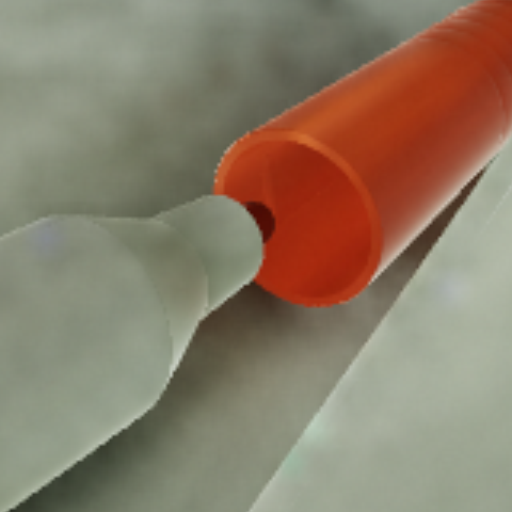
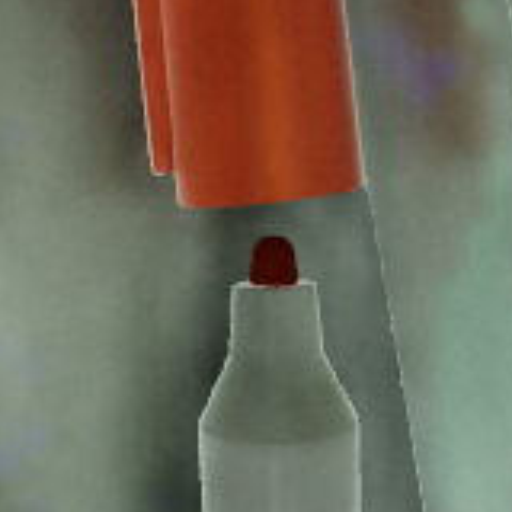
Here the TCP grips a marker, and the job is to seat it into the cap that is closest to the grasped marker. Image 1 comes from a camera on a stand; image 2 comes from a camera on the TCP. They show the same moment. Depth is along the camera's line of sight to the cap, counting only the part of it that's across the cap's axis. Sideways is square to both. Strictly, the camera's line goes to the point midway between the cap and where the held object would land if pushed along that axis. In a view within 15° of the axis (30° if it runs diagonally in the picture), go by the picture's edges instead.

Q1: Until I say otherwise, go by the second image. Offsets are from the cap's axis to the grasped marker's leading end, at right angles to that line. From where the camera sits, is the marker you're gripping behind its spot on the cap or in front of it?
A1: In front

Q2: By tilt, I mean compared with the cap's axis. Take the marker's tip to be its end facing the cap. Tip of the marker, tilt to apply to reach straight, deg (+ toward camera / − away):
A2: 4°

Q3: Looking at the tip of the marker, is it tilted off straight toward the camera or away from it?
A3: Away

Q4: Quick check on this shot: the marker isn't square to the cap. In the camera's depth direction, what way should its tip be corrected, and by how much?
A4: Toward the camera, 4°

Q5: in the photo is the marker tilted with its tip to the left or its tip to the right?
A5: right

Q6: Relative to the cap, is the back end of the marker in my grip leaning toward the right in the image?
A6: No

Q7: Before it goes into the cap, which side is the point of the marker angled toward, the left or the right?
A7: It's angled toward the right.
